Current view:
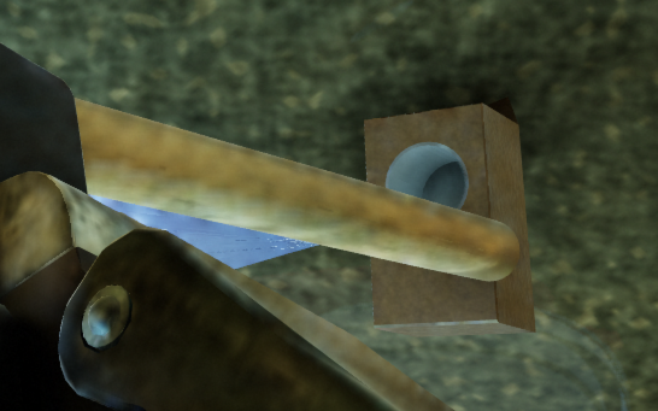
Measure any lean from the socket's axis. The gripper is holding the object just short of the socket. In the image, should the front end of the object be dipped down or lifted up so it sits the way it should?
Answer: down
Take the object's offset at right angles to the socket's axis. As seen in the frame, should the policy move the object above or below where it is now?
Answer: Above
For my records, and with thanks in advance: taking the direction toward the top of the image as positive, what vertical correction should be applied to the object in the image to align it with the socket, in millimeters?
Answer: +8 mm
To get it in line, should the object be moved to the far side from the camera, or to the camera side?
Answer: To the far side from the camera, 24 mm.
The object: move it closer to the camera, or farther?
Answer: Farther
